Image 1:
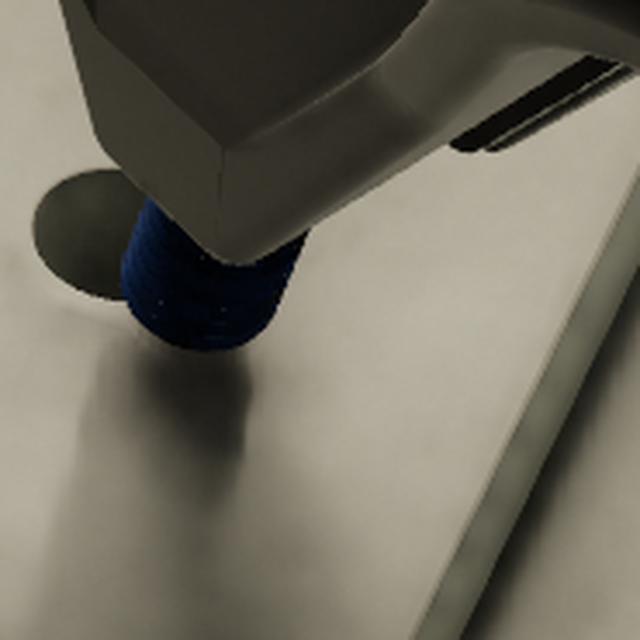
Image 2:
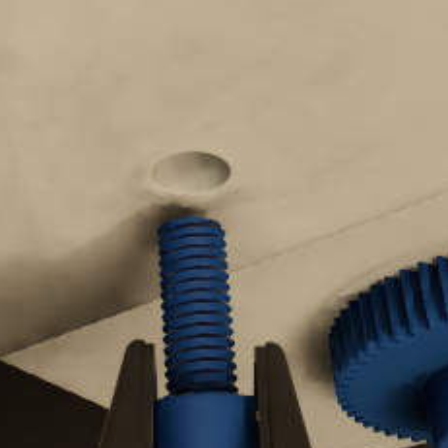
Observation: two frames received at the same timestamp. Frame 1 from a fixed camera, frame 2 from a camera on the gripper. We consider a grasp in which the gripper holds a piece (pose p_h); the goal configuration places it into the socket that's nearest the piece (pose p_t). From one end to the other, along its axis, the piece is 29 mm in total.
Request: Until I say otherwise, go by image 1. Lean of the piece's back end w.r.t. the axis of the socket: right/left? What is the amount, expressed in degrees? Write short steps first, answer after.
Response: Leading end at (198, 288)
10 mm back along its center line: (242, 177)
If it were straight, that would be at (222, 154)
The difference has a component of 23.8 px right
At about 20.27 px/mm, that's 23.8 / 20.27 = 1.2 mm
Its back end leans asin(1.2 / 10) = 7° that way, so its leading end points left
So: Right, 7 degrees

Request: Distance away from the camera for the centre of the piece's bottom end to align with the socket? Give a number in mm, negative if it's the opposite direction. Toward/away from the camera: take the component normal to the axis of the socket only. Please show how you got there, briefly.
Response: Image 1: leading end at (198, 288), socket at (120, 233)
Image 2: leading end at (191, 229), socket at (191, 174)
Let g be the gap along the axis, d the offset away from image 1's camera, and s the offset to the right in image 1
s ≈ 4.3 mm
In image 1 it looks -2.1 mm out along the axis: 0.67 g + 0.74 d - 0.01 s = -2.1
In image 2 it looks 6.5 mm out along the axis: 0.84 g - 0.41 d + 0.35 s = 6.5
Solving: g = 3.2 mm, d = -5.7 mm
So: 5.7

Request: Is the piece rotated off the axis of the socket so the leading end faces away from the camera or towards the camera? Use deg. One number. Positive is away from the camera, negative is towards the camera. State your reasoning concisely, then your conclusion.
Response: If it were straight, the piece would be seen about 42° from end-on
It's seen about 36° from end-on
Its back end leans 42 - 36 = 6° towards the camera, so its leading end points away from the camera
So: 6
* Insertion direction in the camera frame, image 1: [-0.14, 0.65, 0.75]
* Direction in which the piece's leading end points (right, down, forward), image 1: [-0.25, 0.53, 0.81]
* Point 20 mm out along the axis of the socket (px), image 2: (200, 335)
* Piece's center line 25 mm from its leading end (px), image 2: (206, 447)
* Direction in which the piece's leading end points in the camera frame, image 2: [-0.02, -0.88, 0.48]
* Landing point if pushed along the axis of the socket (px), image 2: (189, 206)
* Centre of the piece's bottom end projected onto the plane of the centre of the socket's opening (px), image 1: (190, 329)

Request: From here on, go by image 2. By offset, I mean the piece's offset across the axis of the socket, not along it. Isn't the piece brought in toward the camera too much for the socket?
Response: No
